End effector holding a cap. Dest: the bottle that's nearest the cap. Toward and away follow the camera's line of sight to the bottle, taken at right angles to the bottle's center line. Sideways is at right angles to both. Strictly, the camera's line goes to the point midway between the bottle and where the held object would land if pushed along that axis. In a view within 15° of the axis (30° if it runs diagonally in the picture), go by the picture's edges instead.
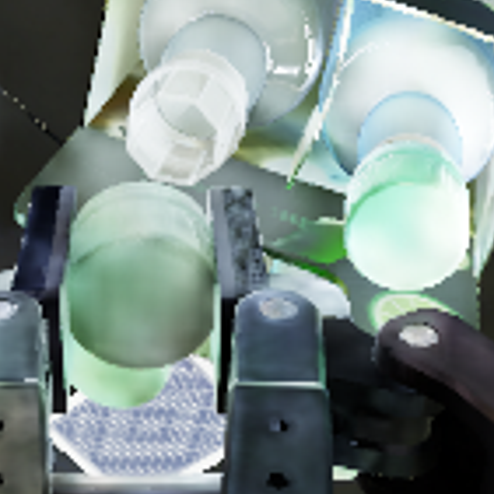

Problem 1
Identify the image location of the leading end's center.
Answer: (141, 247)
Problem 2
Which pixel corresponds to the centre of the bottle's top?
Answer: (174, 139)
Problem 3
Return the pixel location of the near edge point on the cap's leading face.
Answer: (172, 186)
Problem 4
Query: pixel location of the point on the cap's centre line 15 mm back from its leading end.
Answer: (141, 291)
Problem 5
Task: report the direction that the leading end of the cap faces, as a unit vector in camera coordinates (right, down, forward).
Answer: [0.02, -0.40, 0.92]
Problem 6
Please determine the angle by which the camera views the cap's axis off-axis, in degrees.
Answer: 28
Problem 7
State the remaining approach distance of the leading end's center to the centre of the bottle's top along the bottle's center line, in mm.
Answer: 35.9 mm
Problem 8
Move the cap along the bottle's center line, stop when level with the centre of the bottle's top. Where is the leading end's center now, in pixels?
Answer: (185, 162)
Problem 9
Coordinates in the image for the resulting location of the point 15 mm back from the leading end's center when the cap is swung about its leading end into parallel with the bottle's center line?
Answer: (118, 291)
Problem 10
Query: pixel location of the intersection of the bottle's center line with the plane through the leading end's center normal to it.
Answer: (129, 221)
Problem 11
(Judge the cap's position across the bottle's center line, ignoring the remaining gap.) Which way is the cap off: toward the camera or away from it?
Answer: Away from the camera, 3.5 mm.
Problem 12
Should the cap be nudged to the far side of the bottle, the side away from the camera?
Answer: No
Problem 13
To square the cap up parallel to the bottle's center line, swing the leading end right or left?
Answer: Right
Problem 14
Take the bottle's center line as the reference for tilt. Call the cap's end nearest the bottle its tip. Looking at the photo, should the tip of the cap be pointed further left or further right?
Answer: It should be pointed further right.
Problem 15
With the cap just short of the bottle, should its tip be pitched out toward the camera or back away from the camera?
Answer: Out toward the camera
